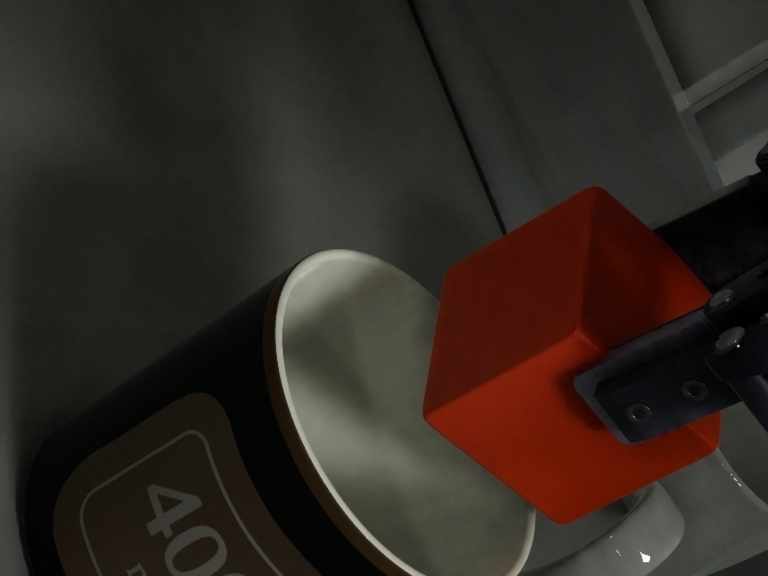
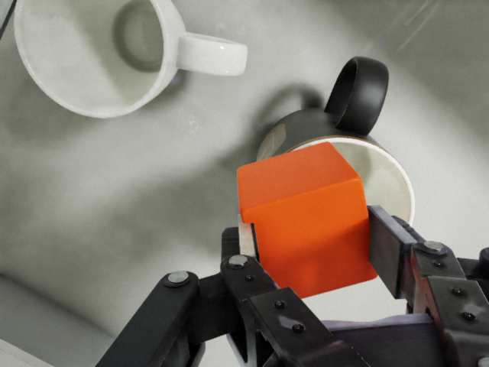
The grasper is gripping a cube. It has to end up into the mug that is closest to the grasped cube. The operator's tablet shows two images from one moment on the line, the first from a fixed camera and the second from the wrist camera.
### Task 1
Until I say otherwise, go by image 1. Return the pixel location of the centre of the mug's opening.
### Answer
(411, 417)
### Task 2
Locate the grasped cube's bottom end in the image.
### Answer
(501, 398)
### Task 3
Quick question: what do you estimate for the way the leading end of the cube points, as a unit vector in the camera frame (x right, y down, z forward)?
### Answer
[-0.70, 0.41, 0.58]
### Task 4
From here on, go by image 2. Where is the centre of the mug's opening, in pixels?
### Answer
(332, 215)
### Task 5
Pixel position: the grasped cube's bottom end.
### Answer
(293, 196)
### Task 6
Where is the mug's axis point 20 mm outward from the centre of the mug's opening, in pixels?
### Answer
(339, 233)
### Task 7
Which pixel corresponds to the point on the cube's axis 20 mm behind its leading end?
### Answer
(300, 213)
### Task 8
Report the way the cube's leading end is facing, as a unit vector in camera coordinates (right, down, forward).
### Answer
[-0.05, -0.38, 0.92]
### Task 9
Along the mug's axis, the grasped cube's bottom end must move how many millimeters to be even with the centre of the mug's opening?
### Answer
9 mm
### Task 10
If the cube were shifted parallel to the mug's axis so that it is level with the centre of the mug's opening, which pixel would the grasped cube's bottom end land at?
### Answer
(292, 190)
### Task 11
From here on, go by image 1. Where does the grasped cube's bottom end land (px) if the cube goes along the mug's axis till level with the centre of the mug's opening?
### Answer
(474, 413)
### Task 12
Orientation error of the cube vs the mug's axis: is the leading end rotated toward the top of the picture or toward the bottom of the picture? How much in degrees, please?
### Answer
1° up
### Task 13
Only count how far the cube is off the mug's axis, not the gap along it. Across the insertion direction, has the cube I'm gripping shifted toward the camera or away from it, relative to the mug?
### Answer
It has shifted away from the camera.
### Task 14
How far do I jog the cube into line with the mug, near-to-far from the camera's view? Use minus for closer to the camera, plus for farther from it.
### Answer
-27 mm
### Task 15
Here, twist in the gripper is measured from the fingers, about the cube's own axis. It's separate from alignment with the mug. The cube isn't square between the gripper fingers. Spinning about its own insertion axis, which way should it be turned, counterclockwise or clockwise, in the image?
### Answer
clockwise
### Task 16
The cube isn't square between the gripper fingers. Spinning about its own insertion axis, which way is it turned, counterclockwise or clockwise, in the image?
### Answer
counterclockwise
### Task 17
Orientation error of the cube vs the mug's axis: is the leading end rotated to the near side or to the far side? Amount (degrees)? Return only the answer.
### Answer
5° to the far side
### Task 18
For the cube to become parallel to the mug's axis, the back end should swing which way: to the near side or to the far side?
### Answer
far side
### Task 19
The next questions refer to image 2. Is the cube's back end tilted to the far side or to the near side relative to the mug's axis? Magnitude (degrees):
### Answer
2° to the far side
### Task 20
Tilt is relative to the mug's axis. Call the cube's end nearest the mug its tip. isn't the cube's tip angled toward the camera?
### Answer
yes
